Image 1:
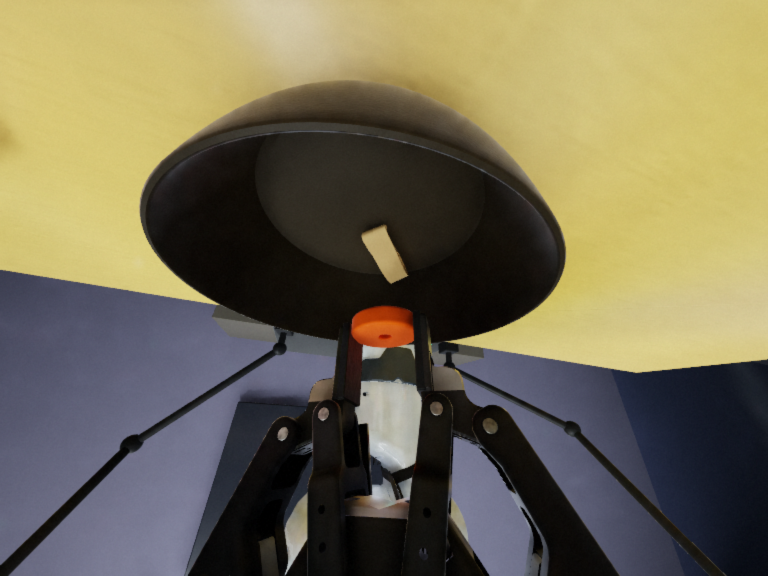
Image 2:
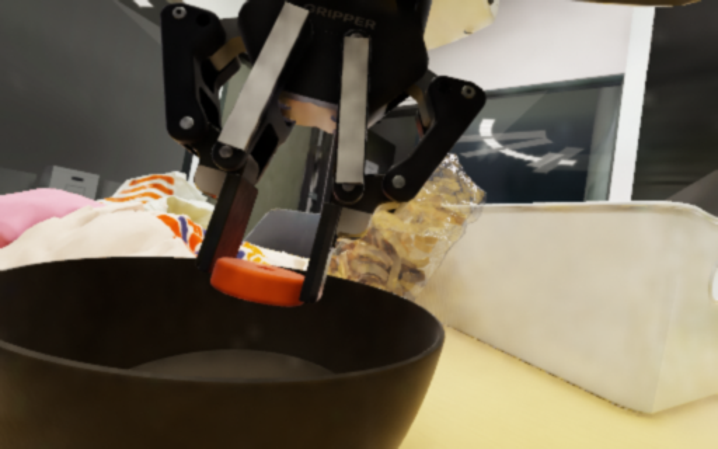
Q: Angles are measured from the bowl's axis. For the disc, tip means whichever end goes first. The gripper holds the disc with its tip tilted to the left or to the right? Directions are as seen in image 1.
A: The tip is tilted to the left.
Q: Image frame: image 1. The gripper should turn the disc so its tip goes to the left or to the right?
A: So the tip goes to the right.
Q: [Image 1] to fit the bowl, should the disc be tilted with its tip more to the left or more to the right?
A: right
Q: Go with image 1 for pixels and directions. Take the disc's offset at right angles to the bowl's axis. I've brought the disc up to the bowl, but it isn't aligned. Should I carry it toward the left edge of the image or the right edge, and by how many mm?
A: The left edge, 14 mm
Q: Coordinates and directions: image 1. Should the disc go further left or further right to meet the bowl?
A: left
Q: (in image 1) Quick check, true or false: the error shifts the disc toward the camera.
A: False
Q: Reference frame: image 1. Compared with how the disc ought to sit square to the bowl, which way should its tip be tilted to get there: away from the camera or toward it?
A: Toward it
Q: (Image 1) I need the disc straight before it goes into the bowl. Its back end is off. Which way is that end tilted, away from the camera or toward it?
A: Toward the camera.
